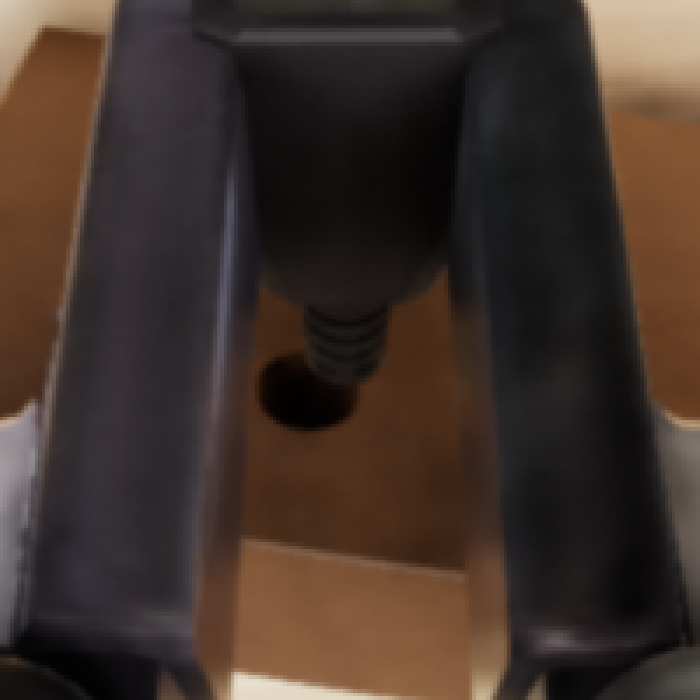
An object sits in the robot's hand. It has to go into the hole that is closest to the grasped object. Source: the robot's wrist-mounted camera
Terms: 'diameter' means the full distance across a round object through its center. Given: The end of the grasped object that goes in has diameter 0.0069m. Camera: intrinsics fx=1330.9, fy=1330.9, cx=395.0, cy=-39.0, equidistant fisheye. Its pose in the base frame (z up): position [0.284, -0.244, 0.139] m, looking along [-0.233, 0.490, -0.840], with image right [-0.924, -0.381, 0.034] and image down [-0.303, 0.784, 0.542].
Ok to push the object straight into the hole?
Not yet. Swing the object's rear end 3° to the right and 16° further from the camera, pivoting on its leading end. Move the object 3 mm to the left and 6 mm further from the camera. Then slide it straight in.
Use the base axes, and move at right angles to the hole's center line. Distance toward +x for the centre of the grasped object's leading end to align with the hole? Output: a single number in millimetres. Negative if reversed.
2
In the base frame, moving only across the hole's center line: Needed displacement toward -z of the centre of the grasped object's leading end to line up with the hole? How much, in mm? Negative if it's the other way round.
6
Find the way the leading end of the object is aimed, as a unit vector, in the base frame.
[-0.35, 0.90, -0.27]
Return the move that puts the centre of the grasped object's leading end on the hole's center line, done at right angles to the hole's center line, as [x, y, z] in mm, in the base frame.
[2.3, 0.7, -6.0]
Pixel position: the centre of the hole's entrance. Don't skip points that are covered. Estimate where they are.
[308, 389]
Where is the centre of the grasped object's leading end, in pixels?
[346, 351]
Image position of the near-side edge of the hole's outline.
[303, 430]
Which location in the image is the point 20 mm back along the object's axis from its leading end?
[346, 224]
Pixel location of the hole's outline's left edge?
[256, 384]
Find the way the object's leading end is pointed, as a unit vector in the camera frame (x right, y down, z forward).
[-0.03, 0.66, 0.75]
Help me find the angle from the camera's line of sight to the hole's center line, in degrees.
39
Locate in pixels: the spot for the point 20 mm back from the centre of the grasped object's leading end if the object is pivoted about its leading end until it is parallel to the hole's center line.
[367, 164]
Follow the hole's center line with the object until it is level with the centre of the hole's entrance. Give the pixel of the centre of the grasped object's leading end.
[335, 445]
